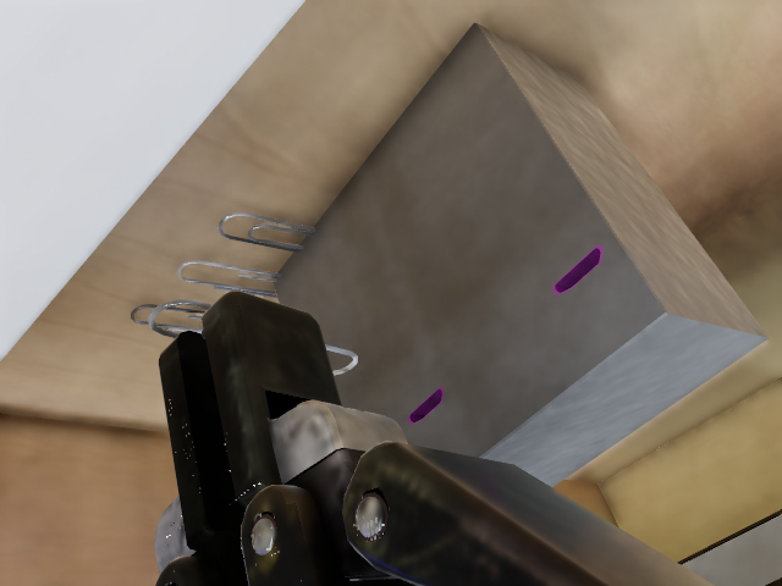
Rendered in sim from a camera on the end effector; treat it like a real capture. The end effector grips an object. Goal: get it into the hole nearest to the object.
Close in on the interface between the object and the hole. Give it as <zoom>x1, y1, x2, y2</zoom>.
<zoom>310, 320, 470, 480</zoom>
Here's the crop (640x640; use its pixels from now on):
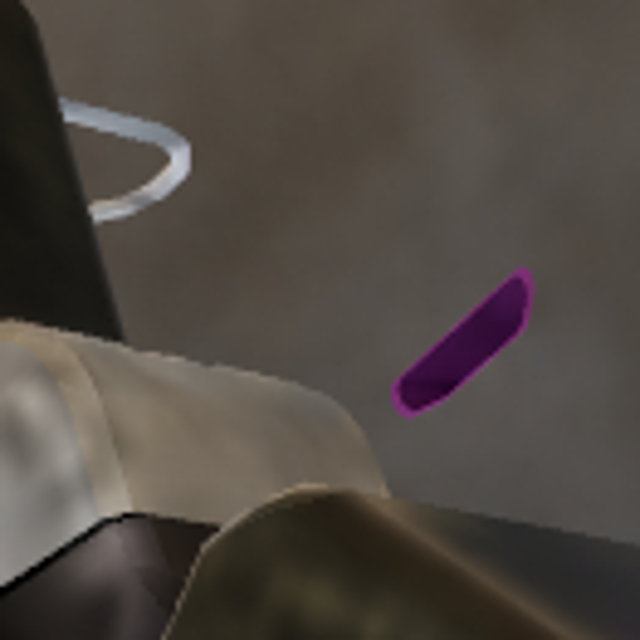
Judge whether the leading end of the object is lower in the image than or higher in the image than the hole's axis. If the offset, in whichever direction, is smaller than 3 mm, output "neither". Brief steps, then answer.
Leading end at x=164, y=191, hole at x=464, y=350
Gap along the axis ≈ 19.1 mm
Pushed straight in, it lands at x=428, y=217
Its miss has a component of 129.3 px toward the top of the picture
Scale that way ≈ 17.87 px/mm
Offset = 129.3 / 17.87 = 7.2 mm
Answer: Higher
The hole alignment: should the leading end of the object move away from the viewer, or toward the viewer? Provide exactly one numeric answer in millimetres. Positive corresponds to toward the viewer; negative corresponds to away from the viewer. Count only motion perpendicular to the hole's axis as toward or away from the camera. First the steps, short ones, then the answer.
Leading end at x=164, y=191, hole at x=464, y=350
Gap along the axis ≈ 19.1 mm
Pushed straight in, it lands at x=428, y=217
Its miss has a component of 46.1 px away from the viewer
Scale that way ≈ 12.15 px/mm
Offset = 46.1 / 12.15 = 3.8 mm
Answer: +3.8
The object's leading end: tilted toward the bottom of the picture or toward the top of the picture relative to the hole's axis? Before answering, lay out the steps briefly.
Leading end at x=164, y=191
10 mm back along its center line: x=27, y=154
If it were straight, that would be at x=9, y=176
The difference has a component of 22.5 px toward the top of the picture
At about 19.82 px/mm, that's 22.5 / 19.82 = 1.1 mm
Its rear end leans asin(1.1 / 10) = 6° that way, so its leading end points toward the bottom of the picture
Answer: Down
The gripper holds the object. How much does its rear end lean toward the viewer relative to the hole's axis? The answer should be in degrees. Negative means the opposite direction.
+7
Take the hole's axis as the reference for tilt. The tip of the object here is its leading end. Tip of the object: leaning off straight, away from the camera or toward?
Away
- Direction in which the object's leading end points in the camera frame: [0.66, 0.26, 0.71]
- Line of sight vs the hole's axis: 46 deg
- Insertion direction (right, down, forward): [0.75, 0.14, 0.64]
